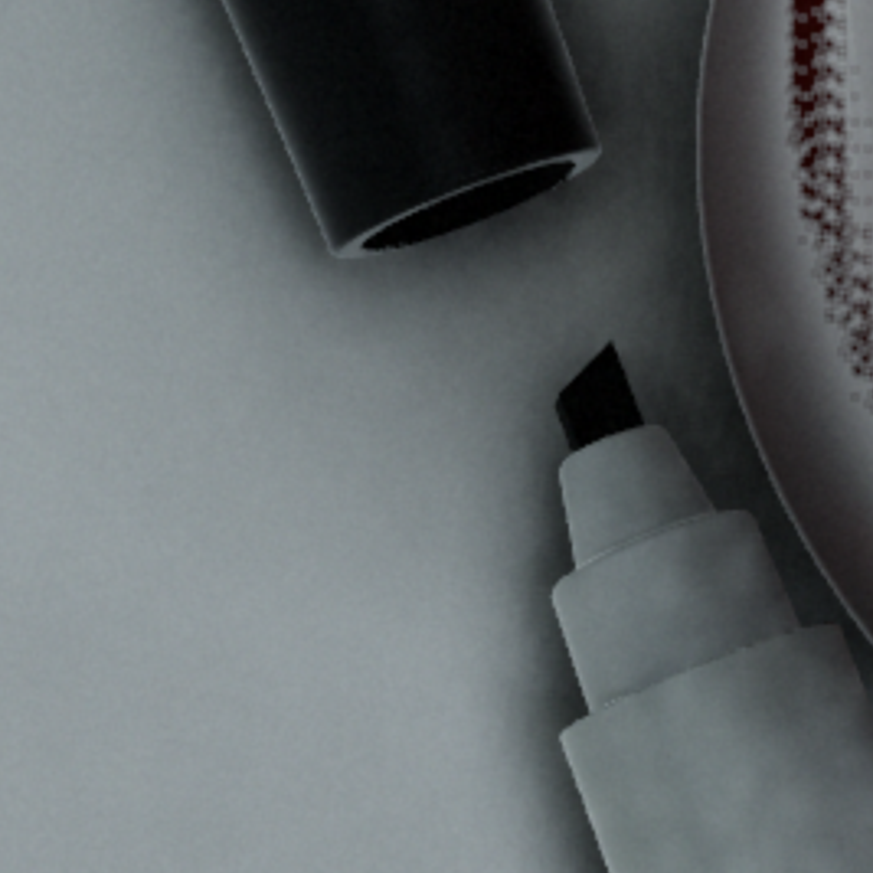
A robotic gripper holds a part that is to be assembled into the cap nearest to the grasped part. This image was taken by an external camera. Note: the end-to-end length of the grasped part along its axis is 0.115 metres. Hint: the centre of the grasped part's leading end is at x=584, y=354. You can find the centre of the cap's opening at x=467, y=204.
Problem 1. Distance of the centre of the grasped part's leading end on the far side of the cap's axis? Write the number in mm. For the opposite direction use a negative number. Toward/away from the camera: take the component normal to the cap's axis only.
1.8
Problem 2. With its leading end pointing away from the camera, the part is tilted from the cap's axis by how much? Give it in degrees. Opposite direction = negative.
8
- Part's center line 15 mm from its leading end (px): x=679, y=600
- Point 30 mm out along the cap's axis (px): x=655, y=704
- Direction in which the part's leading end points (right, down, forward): [-0.37, -0.87, 0.33]
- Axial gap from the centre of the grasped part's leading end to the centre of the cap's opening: 10.3 mm
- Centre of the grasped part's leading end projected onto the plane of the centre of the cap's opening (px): x=521, y=188
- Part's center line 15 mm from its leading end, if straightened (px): x=679, y=602
